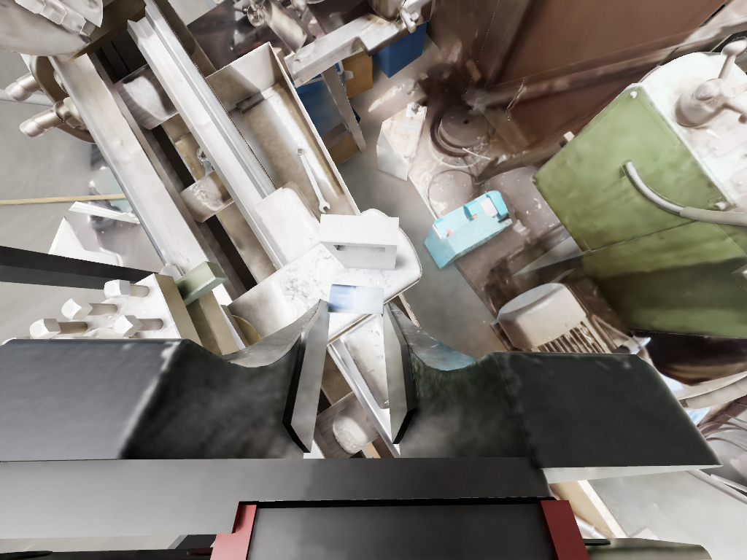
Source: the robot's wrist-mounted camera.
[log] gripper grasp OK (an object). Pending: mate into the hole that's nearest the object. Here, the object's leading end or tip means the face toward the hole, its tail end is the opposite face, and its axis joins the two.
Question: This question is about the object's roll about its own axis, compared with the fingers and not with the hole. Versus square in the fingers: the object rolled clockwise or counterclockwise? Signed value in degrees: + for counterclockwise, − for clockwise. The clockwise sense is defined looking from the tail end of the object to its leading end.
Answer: -1
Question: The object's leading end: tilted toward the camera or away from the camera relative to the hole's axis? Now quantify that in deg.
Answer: Toward, 2°
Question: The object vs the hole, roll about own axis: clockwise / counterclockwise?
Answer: Clockwise
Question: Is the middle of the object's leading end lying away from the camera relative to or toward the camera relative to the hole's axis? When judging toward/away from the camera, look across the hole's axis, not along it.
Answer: Toward
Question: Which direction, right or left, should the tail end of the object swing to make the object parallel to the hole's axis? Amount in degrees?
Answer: 0°
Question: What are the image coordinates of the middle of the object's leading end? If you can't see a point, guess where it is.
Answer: (357, 286)
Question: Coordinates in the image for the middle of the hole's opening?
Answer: (360, 249)
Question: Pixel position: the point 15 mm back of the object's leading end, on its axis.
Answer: (355, 313)
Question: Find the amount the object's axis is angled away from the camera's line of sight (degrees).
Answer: 86°
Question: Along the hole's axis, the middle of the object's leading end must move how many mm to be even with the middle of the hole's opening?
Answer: 24 mm
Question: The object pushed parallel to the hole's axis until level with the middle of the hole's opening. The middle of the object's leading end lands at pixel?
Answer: (360, 244)
